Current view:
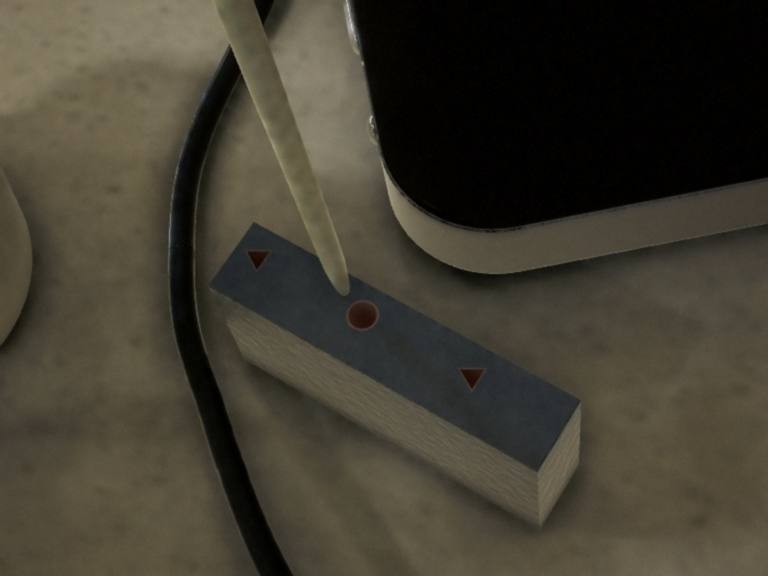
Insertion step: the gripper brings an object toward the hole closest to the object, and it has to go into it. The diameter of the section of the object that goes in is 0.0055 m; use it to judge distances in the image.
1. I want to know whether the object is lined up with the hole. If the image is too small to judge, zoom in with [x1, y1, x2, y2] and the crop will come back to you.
[270, 260, 390, 380]
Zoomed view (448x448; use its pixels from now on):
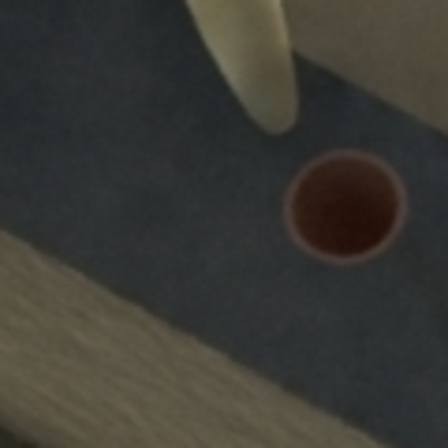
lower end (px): (278, 119)
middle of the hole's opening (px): (345, 206)
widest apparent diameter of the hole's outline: 108 px
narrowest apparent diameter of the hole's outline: 98 px
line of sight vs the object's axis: 26 deg
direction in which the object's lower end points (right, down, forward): [0.13, 0.41, 0.90]
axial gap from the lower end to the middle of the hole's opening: 3 mm
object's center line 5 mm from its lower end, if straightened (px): (268, 87)
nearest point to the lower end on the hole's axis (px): (339, 188)
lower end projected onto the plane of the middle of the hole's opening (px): (284, 138)

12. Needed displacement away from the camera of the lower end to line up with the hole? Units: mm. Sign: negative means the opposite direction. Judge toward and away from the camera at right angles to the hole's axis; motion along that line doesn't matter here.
-6

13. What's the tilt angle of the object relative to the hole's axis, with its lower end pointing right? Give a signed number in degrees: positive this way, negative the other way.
2
